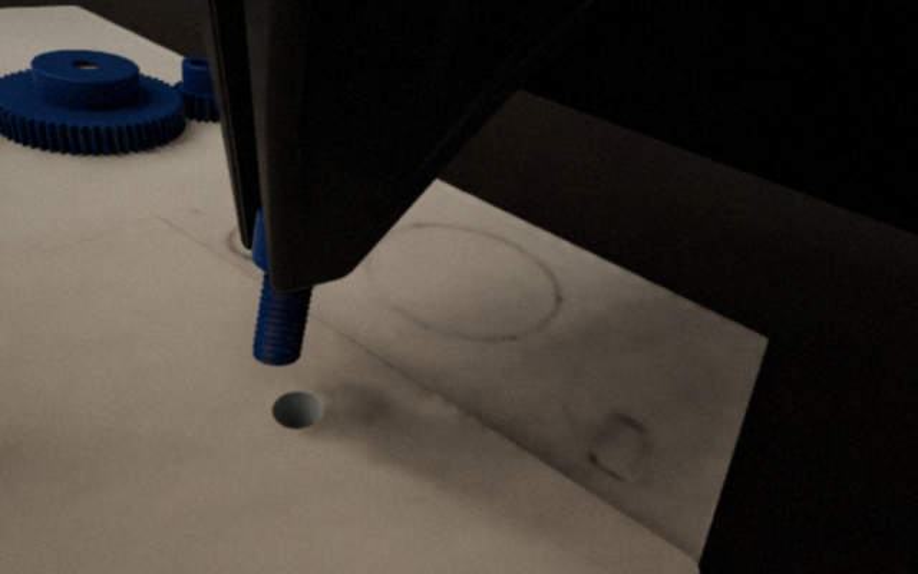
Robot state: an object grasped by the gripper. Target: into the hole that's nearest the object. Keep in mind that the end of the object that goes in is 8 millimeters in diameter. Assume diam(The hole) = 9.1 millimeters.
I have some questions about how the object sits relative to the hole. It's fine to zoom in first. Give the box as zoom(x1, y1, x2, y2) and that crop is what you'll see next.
zoom(170, 240, 400, 470)
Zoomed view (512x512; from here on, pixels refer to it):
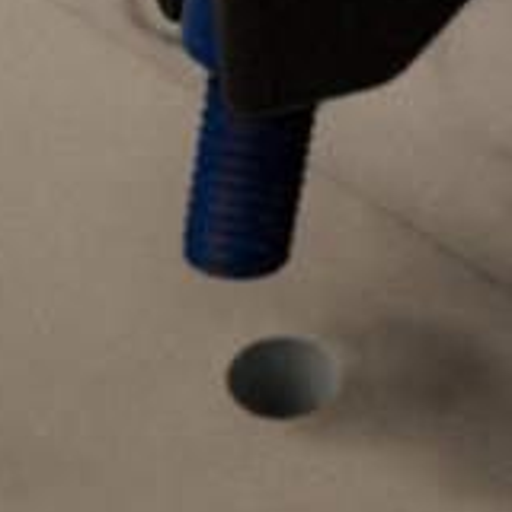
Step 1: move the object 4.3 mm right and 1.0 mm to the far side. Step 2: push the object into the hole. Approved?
Not yet. Swing the object's tail end 5.9° left and 12.1° to the near side, pivoting on its leading end. Then make that move, and slide it straight in.
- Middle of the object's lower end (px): (235, 252)
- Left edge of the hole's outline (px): (228, 376)
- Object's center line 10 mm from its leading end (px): (255, 139)
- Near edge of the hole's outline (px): (283, 417)
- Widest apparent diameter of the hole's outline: 111 px
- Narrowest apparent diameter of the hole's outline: 81 px
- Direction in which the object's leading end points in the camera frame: [-0.26, 0.90, 0.36]
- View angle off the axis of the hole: 42.1°
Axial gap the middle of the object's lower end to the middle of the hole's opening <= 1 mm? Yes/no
No
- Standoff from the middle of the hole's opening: 15.2 mm
